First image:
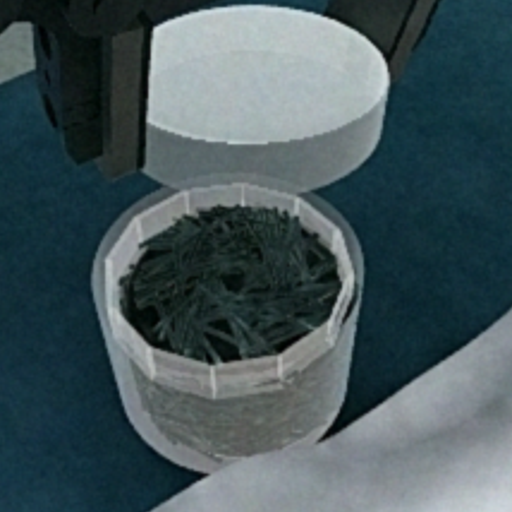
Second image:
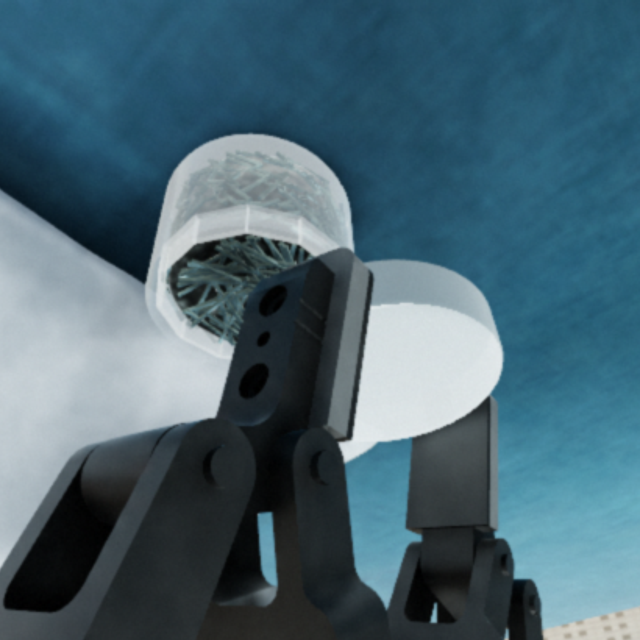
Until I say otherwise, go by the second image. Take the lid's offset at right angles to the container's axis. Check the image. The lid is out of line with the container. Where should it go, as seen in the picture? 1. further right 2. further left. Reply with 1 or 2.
2
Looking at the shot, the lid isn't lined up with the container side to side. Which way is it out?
Right
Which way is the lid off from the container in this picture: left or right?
right
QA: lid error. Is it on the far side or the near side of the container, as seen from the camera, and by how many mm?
Far side, 0.8 mm
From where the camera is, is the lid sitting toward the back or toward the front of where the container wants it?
back
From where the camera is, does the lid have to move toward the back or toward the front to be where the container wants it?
front
